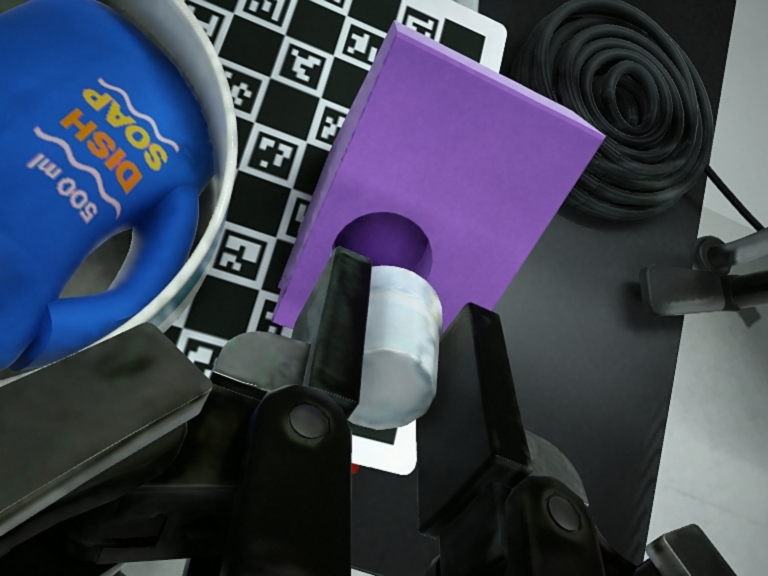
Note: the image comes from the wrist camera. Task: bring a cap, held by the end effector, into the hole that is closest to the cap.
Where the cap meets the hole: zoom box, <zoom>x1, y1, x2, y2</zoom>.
<zoom>190, 80, 520, 410</zoom>
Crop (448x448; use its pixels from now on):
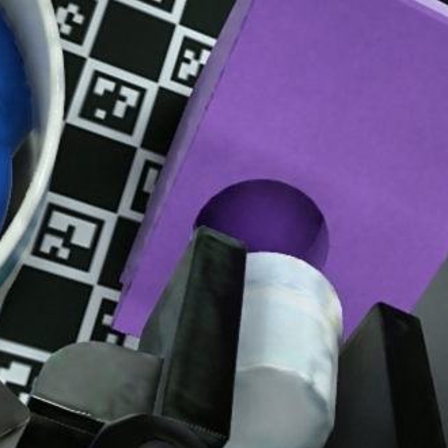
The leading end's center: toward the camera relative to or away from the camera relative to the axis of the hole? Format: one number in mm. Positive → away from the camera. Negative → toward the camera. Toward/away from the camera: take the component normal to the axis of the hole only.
-3
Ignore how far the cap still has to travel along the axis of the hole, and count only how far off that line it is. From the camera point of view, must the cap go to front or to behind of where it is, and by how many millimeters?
To behind, 3 mm
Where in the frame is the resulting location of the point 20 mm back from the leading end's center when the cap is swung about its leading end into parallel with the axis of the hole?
(263, 401)
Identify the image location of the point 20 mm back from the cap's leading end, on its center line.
(261, 403)
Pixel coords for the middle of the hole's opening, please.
(259, 245)
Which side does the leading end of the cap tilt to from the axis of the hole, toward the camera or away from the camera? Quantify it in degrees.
Toward, 1.2 deg
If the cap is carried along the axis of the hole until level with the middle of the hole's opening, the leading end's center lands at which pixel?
(260, 228)
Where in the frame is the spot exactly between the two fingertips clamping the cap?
(281, 317)
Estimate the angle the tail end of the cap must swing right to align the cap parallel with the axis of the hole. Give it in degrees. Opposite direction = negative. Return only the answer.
0.8
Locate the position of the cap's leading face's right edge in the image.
(343, 319)
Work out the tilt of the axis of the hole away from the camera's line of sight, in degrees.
27.0 deg
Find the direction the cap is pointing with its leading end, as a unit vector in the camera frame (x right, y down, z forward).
[0.00, -0.51, 0.86]
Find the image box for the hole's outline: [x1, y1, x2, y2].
[190, 179, 329, 305]
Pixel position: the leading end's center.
(262, 320)
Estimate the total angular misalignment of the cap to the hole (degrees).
1.4 deg
